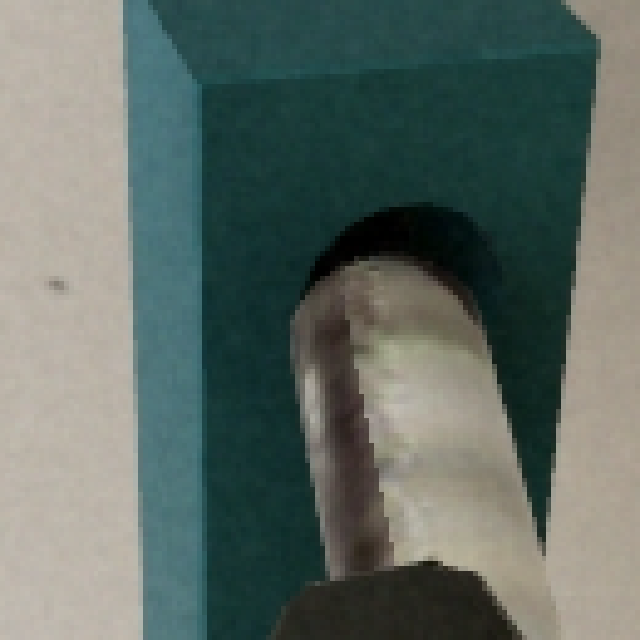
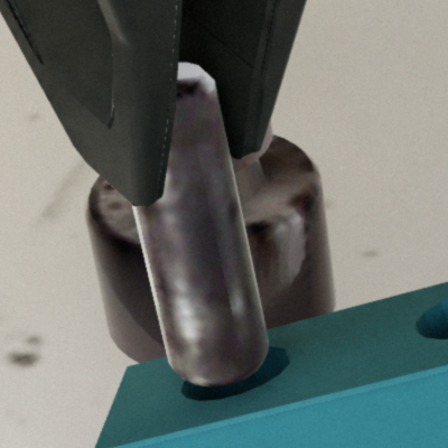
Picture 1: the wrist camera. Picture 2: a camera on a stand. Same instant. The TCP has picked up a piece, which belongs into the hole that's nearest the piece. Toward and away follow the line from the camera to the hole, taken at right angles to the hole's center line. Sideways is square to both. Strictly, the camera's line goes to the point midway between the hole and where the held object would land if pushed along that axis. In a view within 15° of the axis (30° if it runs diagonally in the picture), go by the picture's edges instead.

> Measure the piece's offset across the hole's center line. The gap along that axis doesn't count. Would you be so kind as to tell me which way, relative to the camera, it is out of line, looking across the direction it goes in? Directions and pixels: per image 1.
Toward the camera
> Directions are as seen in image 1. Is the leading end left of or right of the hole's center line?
Left
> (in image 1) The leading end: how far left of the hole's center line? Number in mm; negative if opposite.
2
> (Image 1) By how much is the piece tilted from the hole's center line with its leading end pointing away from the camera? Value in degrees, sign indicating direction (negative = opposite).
-4
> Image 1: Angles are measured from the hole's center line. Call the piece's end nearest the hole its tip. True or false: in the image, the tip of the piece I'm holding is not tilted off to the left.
True
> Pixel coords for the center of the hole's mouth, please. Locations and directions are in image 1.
(403,300)
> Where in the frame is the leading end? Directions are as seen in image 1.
(382,316)
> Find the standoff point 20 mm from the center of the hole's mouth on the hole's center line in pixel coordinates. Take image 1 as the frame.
(513,472)
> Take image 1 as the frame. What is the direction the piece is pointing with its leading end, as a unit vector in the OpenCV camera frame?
[-0.19, -0.74, 0.64]
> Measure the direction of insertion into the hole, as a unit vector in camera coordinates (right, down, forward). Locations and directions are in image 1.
[-0.37, -0.60, 0.71]
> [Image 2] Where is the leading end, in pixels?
(220,362)
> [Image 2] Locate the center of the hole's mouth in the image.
(235,373)
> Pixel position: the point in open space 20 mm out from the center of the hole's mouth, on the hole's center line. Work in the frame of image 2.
(178,224)
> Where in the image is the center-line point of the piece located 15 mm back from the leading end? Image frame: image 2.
(196,254)
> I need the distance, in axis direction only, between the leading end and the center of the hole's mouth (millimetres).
3 mm
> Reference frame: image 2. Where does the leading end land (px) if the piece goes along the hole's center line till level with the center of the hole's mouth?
(228,382)
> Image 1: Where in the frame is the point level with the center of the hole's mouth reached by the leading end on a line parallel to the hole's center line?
(369,295)
